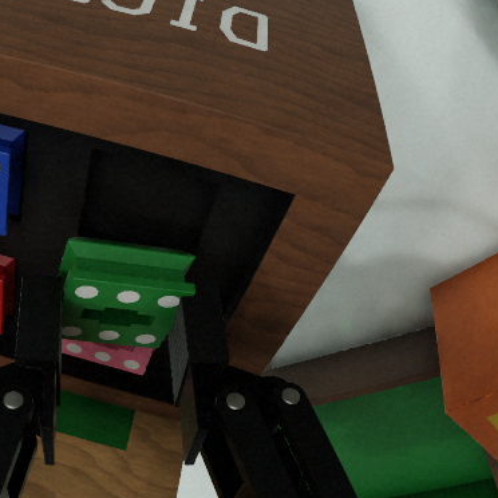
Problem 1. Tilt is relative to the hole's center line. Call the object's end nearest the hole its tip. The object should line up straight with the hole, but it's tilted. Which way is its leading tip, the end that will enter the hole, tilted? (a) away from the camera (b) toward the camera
b
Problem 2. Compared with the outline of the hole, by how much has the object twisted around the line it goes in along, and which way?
Clockwise, 5°.
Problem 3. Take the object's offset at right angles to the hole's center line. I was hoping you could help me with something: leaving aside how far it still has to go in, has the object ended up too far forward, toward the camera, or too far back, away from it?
back
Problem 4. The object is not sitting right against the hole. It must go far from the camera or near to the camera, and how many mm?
Near to the camera, by 7 mm.
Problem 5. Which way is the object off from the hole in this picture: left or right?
left
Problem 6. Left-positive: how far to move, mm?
-2 mm
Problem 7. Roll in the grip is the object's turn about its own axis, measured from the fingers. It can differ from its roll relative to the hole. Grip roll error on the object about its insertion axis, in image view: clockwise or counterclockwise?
clockwise
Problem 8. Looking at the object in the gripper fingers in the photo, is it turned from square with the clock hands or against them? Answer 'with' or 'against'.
with
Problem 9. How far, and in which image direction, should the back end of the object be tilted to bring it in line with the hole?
14° to the left
